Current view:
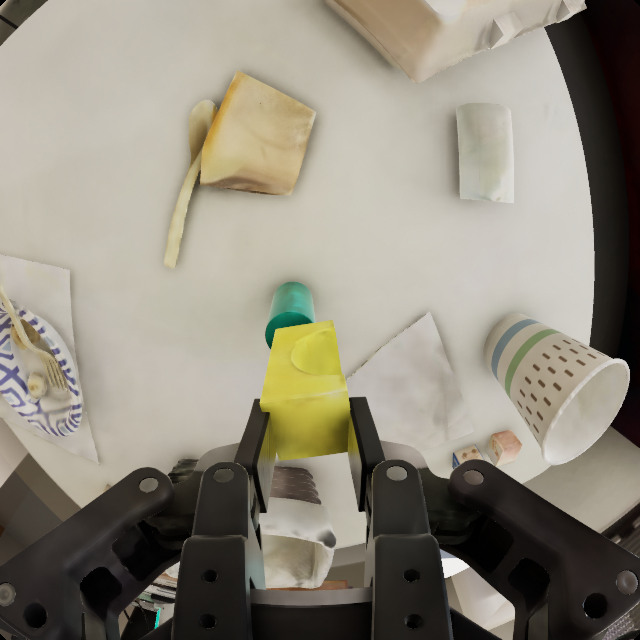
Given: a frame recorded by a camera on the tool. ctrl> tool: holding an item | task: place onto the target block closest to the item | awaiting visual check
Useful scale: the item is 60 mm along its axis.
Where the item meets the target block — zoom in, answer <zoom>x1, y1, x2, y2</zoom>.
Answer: <zoom>220, 250, 420, 450</zoom>
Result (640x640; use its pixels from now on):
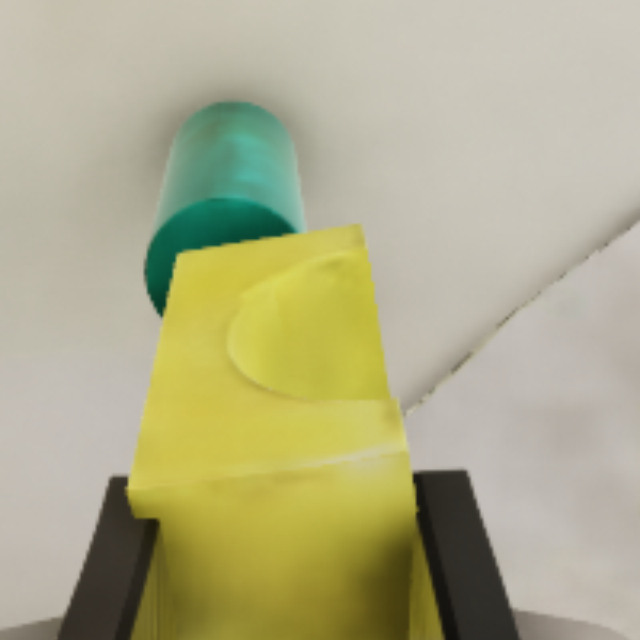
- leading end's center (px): (285, 319)
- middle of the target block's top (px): (227, 277)
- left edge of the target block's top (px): (143, 276)
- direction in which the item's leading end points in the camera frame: [-0.04, -0.38, 0.92]
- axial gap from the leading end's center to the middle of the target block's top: 9.3 mm
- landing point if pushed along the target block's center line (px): (283, 293)

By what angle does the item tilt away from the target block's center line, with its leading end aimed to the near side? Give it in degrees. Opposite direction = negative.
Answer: 0

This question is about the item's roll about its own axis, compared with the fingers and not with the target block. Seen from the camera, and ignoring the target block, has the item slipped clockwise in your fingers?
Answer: No

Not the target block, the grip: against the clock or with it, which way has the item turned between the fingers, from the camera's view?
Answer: against

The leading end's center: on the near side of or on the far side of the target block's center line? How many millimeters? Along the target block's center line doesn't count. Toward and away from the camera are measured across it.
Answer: 3.0 mm to the far side
